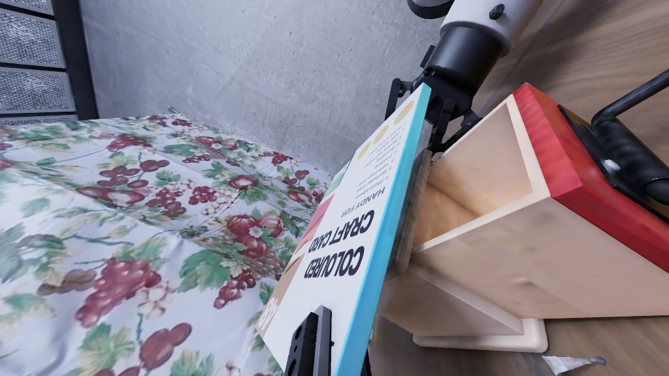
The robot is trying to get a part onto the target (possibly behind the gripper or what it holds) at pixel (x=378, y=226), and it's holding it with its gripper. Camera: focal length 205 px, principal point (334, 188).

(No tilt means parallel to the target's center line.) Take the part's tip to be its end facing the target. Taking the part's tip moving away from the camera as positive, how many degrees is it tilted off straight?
15°
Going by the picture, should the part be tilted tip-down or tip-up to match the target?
tip-up
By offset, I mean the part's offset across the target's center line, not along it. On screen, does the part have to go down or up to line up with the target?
Up
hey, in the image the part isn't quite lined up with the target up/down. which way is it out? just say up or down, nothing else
down
